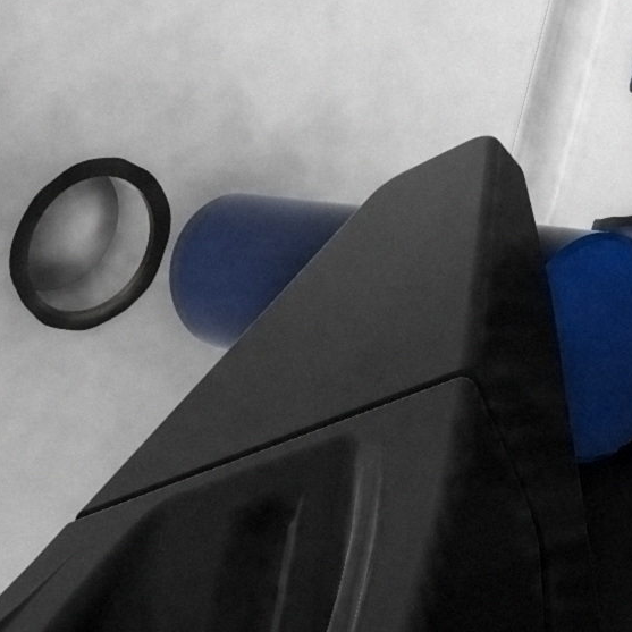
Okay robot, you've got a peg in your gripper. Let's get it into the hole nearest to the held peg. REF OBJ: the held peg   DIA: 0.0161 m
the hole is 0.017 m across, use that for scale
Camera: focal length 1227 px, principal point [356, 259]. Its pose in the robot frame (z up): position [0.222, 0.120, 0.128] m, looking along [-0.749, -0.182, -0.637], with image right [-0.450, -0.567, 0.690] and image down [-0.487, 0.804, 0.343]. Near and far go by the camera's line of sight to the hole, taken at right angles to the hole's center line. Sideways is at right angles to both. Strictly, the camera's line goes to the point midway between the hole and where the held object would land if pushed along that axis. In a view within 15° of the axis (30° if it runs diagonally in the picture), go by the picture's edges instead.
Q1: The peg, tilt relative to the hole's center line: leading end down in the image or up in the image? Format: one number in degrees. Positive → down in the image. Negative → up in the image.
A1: 8

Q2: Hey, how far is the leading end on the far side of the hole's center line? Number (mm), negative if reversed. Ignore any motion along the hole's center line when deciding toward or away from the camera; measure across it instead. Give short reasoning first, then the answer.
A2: Leading end at [238, 271], hole at [93, 245]
Gap along the axis ≈ 26.1 mm
Pushed straight in, it lands at [95, 192]
Its miss has a component of 26.3 px closer to the camera
Scale that way ≈ 6.84 px/mm
Offset = 26.3 / 6.84 = 3.8 mm
Answer: -3.8

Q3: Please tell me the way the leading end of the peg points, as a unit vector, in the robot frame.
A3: [-0.29, 0.11, -0.95]

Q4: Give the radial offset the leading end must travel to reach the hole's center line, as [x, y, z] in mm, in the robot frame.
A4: [-4.6, 4.9, 0.0]

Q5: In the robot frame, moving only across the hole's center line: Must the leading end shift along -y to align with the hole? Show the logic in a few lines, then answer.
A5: Move down in the image ≈ 5.5 mm, along [-0.14, 0.99, 0.00]
Move farther from the camera ≈ 3.8 mm, along [-0.99, -0.14, 0.00]
y: 5.5 × 0.99 + 3.8 × -0.14 = 4.9 mm
Answer: No

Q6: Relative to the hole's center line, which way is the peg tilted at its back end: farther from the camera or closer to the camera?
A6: Closer

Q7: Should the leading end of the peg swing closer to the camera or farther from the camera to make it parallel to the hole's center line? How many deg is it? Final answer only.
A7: Closer, 16°

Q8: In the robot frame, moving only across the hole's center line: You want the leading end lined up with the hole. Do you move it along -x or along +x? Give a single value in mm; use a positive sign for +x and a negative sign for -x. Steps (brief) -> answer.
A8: Move down in the image ≈ 5.5 mm, along [-0.14, 0.99, 0.00]
Move farther from the camera ≈ 3.8 mm, along [-0.99, -0.14, 0.00]
x: 5.5 × -0.14 + 3.8 × -0.99 = -4.5 mm
Answer: -4.5
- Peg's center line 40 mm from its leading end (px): [509, 329]
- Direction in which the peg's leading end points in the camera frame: [-0.59, -0.10, 0.80]
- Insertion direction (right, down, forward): [-0.69, -0.34, 0.64]
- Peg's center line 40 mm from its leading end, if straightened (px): [550, 444]
